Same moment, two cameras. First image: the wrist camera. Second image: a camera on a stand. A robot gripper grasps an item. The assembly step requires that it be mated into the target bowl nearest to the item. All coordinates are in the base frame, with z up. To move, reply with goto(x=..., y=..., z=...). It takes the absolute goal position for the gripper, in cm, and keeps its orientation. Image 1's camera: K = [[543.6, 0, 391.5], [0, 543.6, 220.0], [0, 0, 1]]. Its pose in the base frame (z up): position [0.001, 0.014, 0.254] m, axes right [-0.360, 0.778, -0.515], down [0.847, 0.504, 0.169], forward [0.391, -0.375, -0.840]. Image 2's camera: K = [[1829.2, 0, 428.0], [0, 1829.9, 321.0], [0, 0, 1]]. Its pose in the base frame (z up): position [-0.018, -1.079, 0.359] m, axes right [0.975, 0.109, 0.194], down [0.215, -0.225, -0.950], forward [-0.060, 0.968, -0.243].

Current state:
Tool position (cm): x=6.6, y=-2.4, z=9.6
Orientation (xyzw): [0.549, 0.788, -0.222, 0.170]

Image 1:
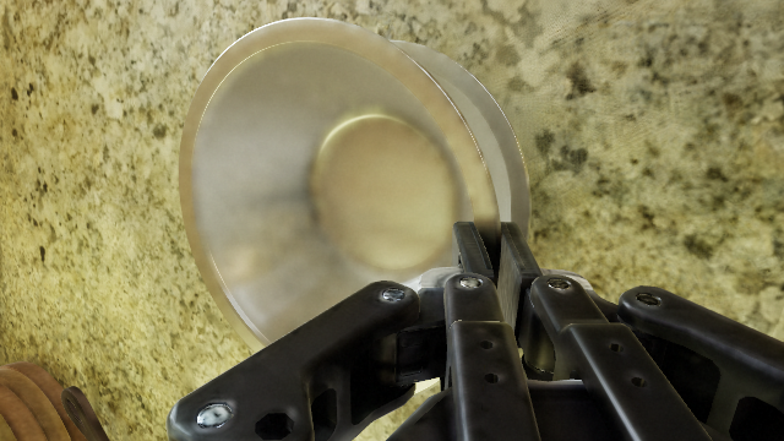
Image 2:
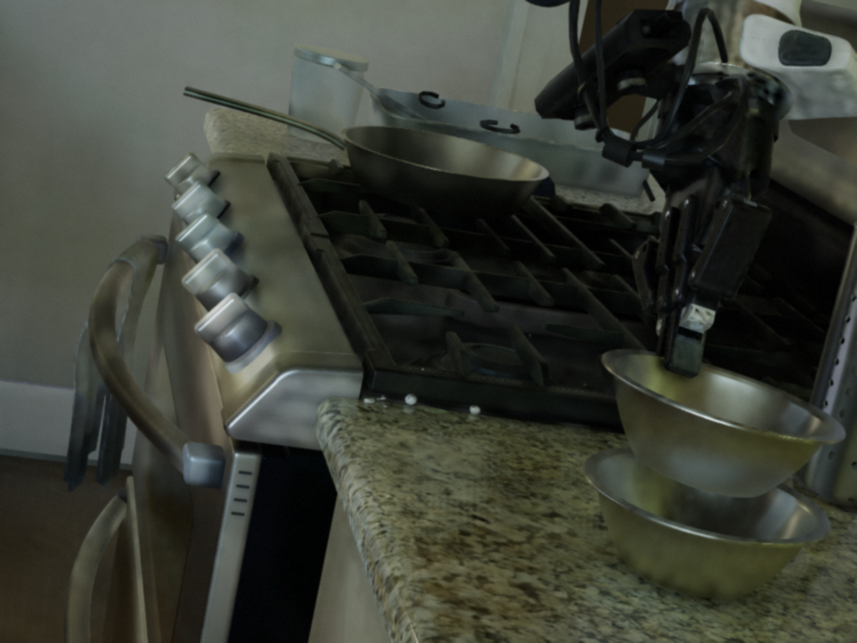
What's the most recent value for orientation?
[0.549, 0.788, -0.222, 0.170]

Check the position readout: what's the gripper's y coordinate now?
-2.4
